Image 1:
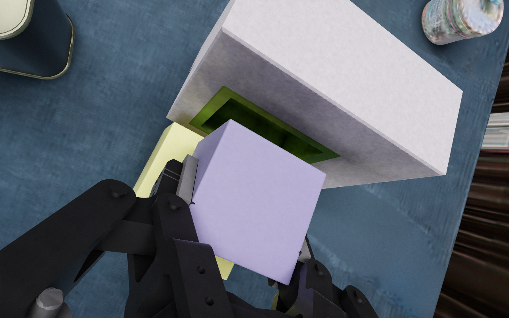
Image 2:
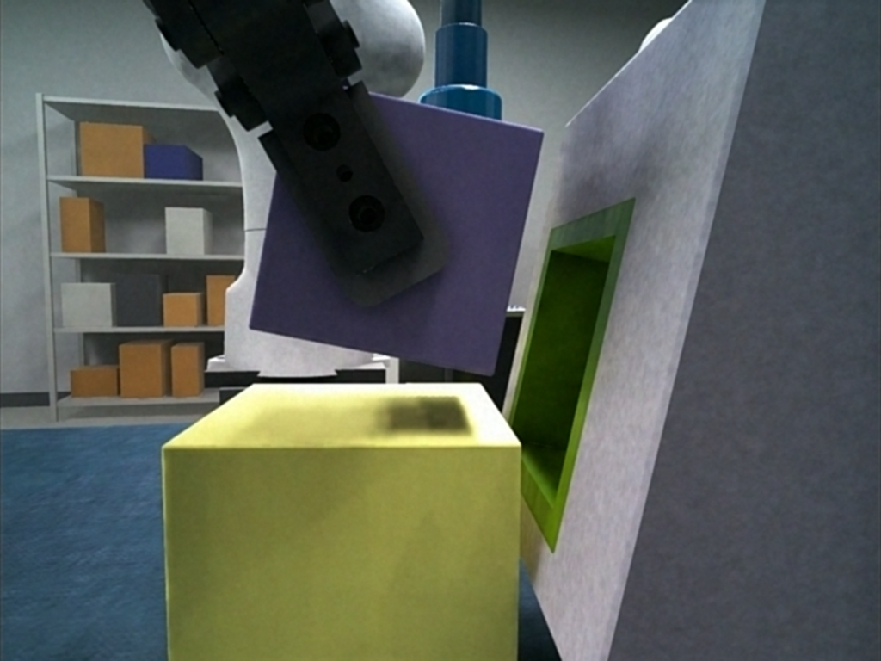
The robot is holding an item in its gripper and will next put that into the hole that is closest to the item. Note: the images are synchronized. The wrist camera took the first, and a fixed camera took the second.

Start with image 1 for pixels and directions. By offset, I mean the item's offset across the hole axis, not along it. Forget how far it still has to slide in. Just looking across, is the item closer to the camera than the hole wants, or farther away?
closer

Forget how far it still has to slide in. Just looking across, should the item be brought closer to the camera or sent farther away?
farther away

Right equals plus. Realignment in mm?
-3.9 mm

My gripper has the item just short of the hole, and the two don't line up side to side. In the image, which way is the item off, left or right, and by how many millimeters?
Right, 3.9 mm
